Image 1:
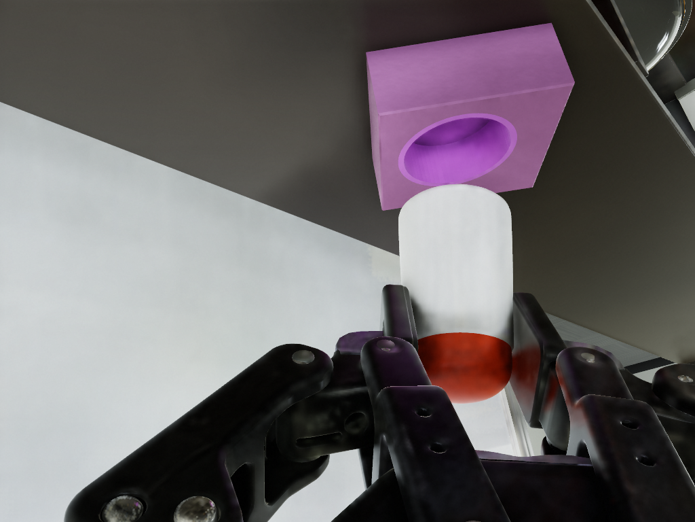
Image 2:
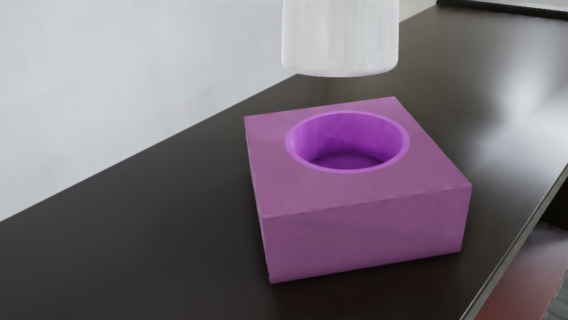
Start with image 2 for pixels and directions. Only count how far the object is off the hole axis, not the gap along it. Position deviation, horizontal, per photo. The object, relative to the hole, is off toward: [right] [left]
Left
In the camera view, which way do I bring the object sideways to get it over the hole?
To the right
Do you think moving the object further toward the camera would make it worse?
No
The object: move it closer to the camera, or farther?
Closer
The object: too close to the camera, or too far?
Too far
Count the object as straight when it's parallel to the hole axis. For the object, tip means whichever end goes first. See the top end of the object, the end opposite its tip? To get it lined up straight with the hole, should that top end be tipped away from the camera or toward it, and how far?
Toward the camera, 11 degrees.
